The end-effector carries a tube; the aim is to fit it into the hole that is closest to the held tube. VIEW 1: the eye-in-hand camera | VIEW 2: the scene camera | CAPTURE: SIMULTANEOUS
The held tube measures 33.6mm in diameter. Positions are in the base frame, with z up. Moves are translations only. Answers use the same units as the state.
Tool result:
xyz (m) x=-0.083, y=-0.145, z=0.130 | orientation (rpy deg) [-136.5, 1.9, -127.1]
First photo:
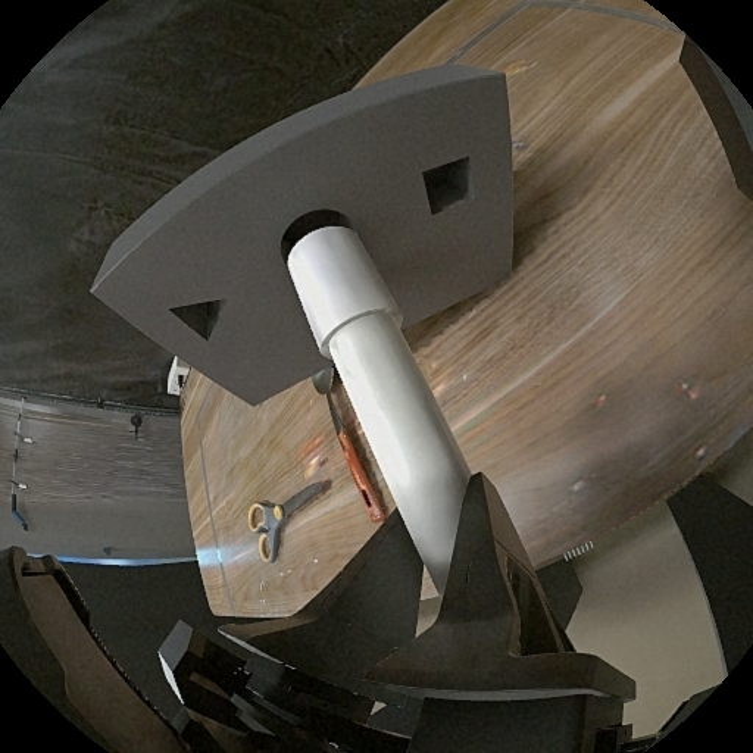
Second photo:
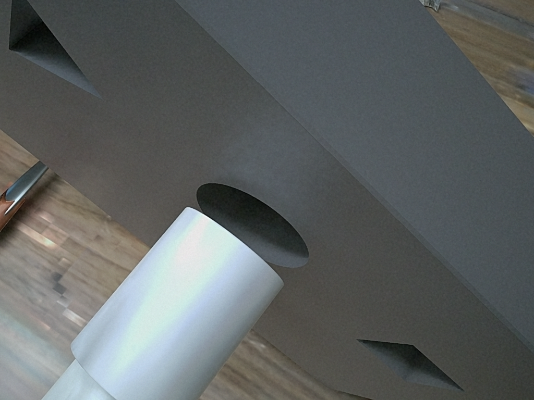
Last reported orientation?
[-136.5, 1.9, -127.1]
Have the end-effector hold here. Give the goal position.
x=-0.083, y=-0.145, z=0.130
